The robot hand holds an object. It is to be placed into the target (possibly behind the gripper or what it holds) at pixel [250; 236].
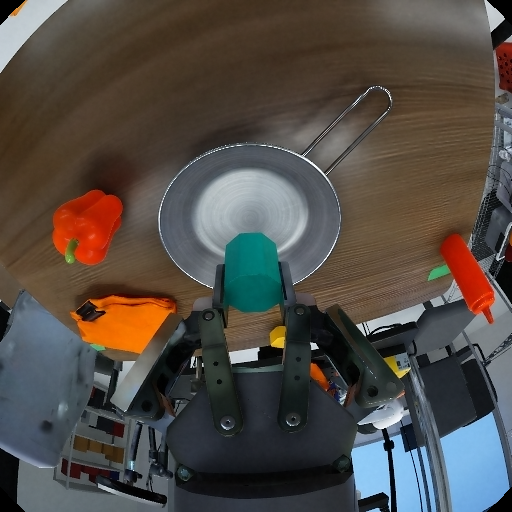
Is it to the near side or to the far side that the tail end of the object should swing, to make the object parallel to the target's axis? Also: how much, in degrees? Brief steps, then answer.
If it were straight, the object would be seen about 41° from end-on
It's seen about 41° from end-on
Its tail end leans 41 - 41 = 0°
Final answer: 0°
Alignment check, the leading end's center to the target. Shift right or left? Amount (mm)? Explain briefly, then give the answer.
Leading end at (251, 253), target at (250, 236)
Gap along the axis ≈ 4.9 mm
Pushed straight in, it lands at (251, 248)
Its miss has a component of 0.2 px right
Scale that way ≈ 1.35 px/mm
Offset = 0.2 / 1.35 = 0.1 mm
Final answer: Left, 0.1 mm
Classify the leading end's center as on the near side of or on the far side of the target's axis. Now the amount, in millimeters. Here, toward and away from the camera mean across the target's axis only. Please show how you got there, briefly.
Leading end at (251, 253), target at (250, 236)
Gap along the axis ≈ 4.9 mm
Pushed straight in, it lands at (251, 248)
Its miss has a component of 12.9 px to the far side
Scale that way ≈ 1.05 px/mm
Offset = 12.9 / 1.05 = 12.3 mm
Final answer: Far side, 12.3 mm
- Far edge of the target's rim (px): (253, 293)
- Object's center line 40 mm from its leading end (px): (253, 295)
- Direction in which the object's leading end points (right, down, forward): [-0.04, -0.67, 0.75]
